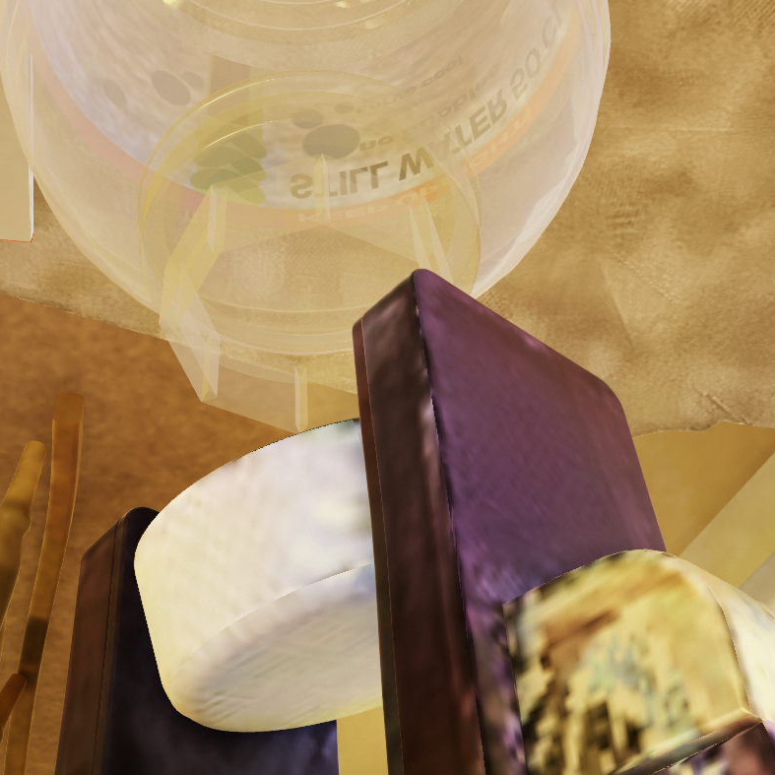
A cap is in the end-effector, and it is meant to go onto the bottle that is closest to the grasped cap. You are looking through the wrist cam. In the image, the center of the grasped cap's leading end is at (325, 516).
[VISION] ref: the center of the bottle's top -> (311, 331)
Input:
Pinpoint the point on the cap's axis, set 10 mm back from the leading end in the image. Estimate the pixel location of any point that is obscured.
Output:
(366, 644)
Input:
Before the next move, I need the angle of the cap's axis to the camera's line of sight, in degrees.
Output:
66
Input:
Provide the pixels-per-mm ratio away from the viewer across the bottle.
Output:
9.4
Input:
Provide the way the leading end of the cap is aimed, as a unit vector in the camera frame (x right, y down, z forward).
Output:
[-0.28, -0.76, 0.59]
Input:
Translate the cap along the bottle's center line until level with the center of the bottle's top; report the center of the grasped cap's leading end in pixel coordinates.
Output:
(321, 401)
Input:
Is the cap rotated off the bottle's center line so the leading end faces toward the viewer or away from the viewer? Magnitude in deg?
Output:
15 degrees toward
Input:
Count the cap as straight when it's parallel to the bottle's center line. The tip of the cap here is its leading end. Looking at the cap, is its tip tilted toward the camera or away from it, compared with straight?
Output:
toward
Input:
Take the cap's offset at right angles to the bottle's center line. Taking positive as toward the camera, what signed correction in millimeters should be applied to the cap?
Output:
+7.9 mm
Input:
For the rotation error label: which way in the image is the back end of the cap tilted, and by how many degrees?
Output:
Right, 15°
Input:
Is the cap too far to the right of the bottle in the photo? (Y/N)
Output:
Y
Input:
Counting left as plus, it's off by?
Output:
-0.6 mm
